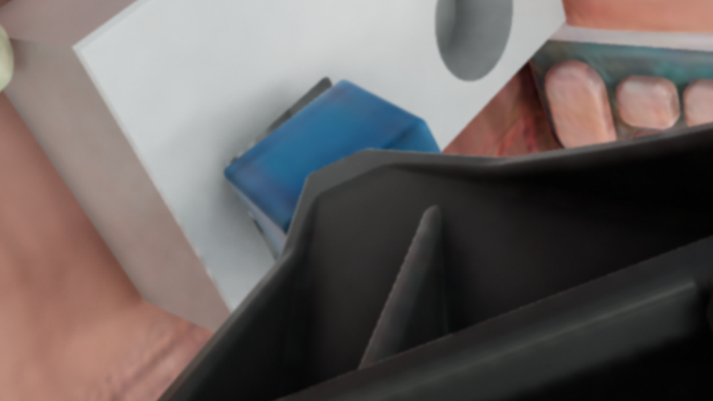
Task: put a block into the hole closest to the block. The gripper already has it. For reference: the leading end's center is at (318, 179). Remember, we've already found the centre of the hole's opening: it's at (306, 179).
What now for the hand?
Swing the block's rear end 13° up in the image and 15° away from the camera, pivoting on its leading end. Twist it 6° clockwise, as seen from its rear end. Shift the block 0.6 mm down in the image and 2.7 mm away from the camera. Then push it straight in.
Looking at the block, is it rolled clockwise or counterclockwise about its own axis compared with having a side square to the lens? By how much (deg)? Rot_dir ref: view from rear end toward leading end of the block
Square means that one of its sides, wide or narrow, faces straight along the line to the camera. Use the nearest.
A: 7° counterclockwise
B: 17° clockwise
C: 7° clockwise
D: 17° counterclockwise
B
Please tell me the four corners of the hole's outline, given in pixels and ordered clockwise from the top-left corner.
(224, 166), (327, 73), (375, 190), (286, 282)
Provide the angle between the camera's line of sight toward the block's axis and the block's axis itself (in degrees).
33°
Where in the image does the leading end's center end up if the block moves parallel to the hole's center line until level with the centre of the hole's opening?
(298, 174)
